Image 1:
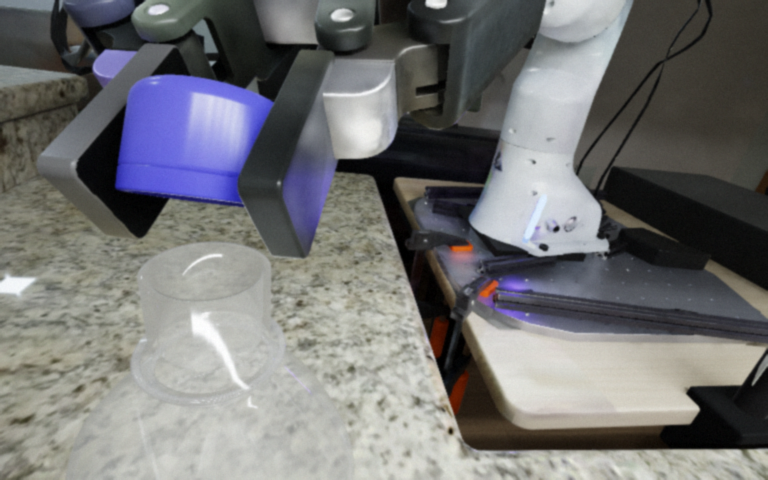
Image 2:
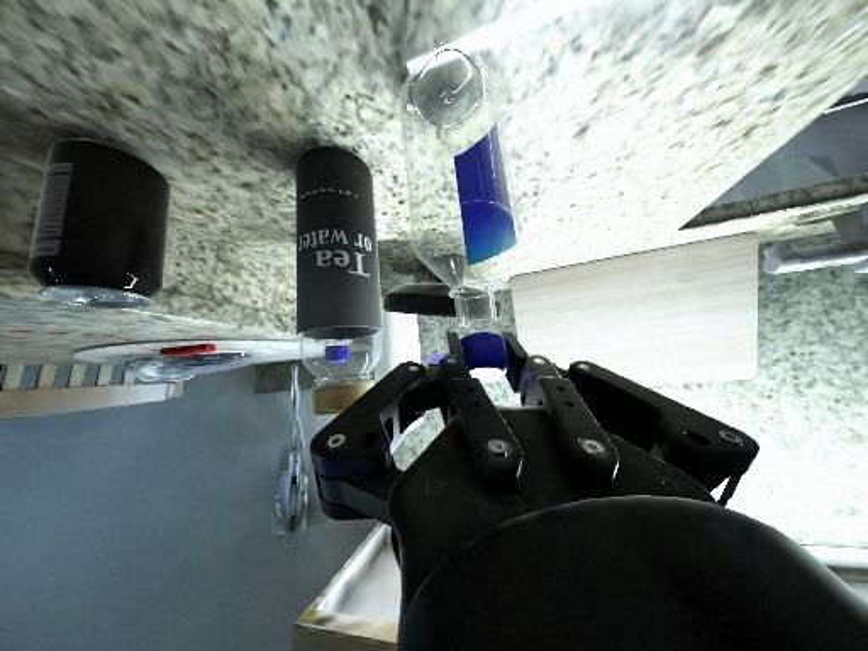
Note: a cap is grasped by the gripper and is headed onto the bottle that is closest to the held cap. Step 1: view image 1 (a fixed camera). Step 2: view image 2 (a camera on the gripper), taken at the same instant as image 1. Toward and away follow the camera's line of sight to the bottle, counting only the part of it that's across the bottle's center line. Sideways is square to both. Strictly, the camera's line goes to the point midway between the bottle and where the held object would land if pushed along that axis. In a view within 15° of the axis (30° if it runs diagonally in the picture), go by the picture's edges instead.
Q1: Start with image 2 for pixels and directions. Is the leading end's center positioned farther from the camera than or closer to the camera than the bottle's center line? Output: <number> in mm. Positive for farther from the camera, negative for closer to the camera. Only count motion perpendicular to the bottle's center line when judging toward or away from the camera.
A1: -1.7
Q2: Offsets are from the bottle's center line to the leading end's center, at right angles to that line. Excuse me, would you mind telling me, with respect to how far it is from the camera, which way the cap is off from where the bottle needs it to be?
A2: Too near the camera
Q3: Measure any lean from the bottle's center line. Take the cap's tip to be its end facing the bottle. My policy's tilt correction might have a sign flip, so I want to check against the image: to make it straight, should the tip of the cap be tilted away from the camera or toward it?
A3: The tip should be tilted toward the camera.
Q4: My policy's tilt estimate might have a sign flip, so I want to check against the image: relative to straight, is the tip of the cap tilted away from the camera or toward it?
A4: The tip is tilted away from the camera.
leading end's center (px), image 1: [206, 201]
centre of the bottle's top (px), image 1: [208, 269]
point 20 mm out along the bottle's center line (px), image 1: [202, 176]
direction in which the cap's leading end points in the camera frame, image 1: [-0.11, 0.99, 0.01]
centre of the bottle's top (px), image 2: [477, 322]
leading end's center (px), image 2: [480, 345]
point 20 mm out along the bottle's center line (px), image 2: [481, 354]
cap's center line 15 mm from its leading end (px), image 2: [482, 367]
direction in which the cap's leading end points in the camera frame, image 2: [-0.01, -0.82, 0.57]
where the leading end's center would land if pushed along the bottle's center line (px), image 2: [477, 322]
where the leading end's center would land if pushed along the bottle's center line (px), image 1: [210, 265]
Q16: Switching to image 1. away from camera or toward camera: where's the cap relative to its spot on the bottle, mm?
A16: away from camera, 1.6 mm
